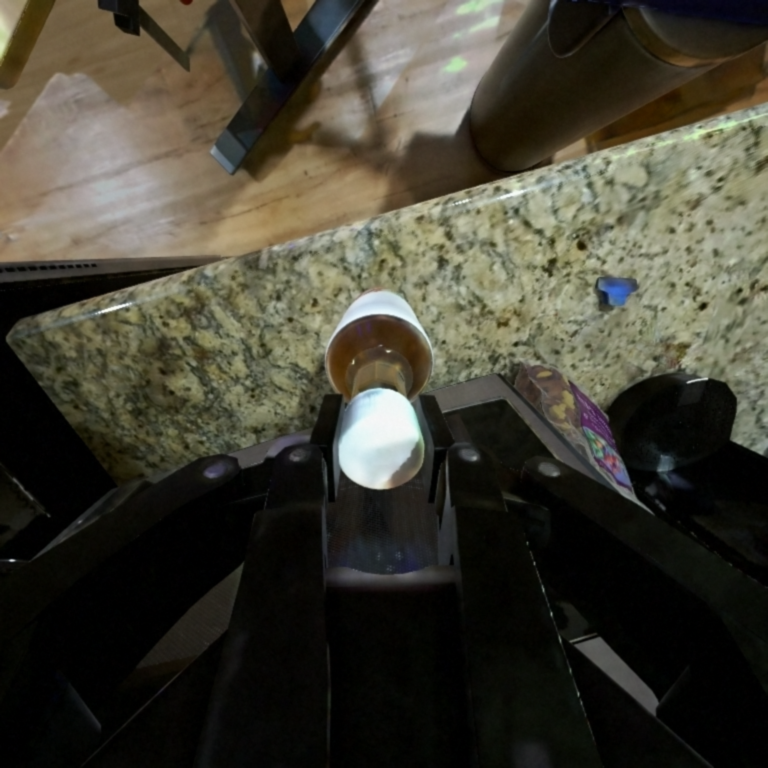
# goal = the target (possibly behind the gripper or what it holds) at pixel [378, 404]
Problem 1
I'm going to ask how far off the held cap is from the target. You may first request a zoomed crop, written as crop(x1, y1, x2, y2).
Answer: crop(320, 320, 460, 460)
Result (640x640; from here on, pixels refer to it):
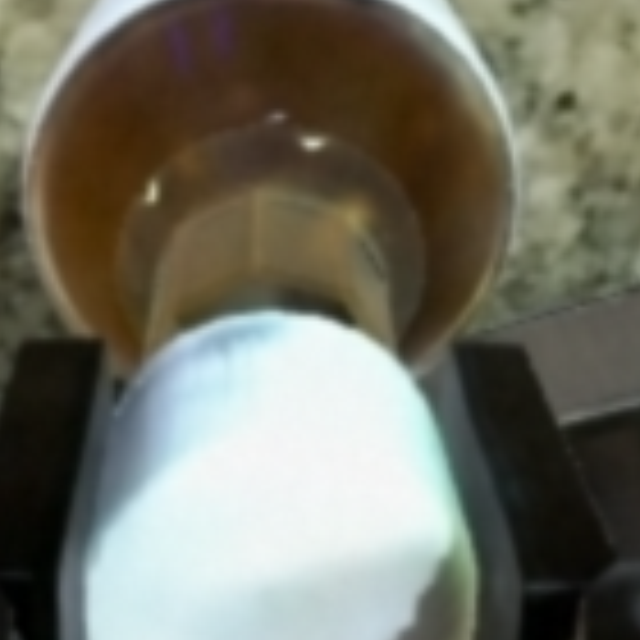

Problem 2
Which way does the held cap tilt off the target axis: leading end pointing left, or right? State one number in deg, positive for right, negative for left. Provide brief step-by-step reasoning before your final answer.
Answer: Leading end at x=272, y=466
20 mm back along its center line: x=277, y=598
If it were straight, that would be at x=273, y=600
The difference has a component of 4.0 px right
At about 13.08 px/mm, that's 4.0 / 13.08 = 0.3 mm
Its back end leans asin(0.3 / 20) = 1° that way, so its leading end points left
=> -1

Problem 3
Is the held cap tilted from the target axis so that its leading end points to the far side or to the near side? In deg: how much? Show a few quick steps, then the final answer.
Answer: If it were straight, the held cap would be seen about 30° from end-on
It's seen about 30° from end-on
Its back end leans 30 - 30 = 0°
=> 0°

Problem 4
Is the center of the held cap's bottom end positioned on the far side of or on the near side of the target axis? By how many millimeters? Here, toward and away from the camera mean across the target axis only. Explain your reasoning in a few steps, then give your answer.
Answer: Leading end at x=272, y=466, target at x=268, y=384
Gap along the axis ≈ 9.8 mm
Pushed straight on, it lands at x=271, y=414
Its miss has a component of 30.3 px to the far side
Scale that way ≈ 9.29 px/mm
Offset = 30.3 / 9.29 = 3.3 mm
=> 3.3 mm to the far side
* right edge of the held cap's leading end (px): x=442, y=464
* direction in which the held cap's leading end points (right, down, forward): [-0.03, -0.39, 0.92]
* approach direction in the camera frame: [-0.02, -0.40, 0.92]
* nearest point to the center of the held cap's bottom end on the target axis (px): x=268, y=435
